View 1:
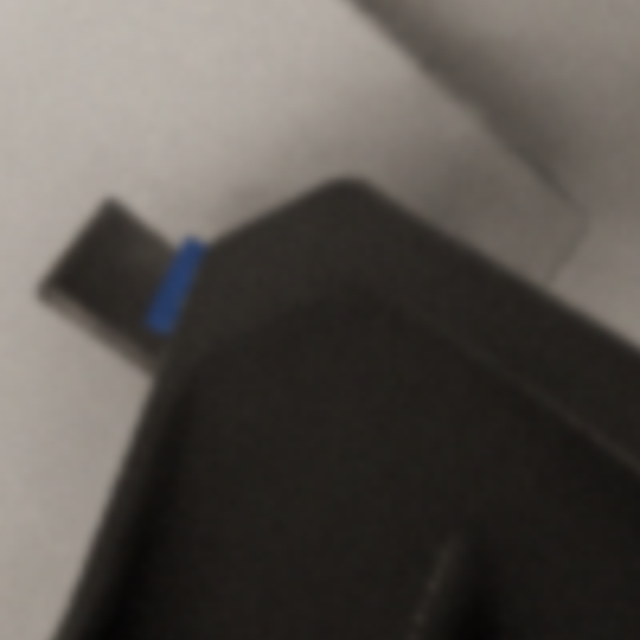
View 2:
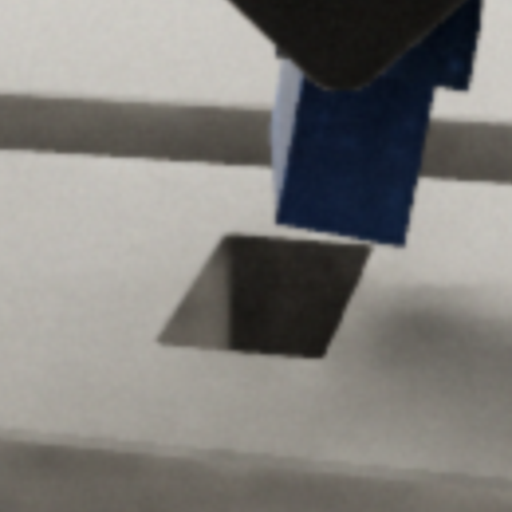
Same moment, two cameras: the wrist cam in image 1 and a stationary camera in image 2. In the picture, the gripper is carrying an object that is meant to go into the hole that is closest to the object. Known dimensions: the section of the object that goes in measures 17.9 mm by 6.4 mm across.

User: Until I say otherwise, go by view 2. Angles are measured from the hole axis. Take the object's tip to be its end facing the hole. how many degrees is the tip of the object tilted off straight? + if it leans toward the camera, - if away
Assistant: -1.8°

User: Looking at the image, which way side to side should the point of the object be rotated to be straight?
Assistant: Right

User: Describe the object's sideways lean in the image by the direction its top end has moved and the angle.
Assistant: Right, 9.0°

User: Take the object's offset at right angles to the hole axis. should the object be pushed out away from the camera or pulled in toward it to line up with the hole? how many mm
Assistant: pushed out away from the camera, 3 mm

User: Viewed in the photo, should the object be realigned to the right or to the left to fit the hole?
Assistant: Left

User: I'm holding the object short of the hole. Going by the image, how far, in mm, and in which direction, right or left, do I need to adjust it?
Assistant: 3 mm, left
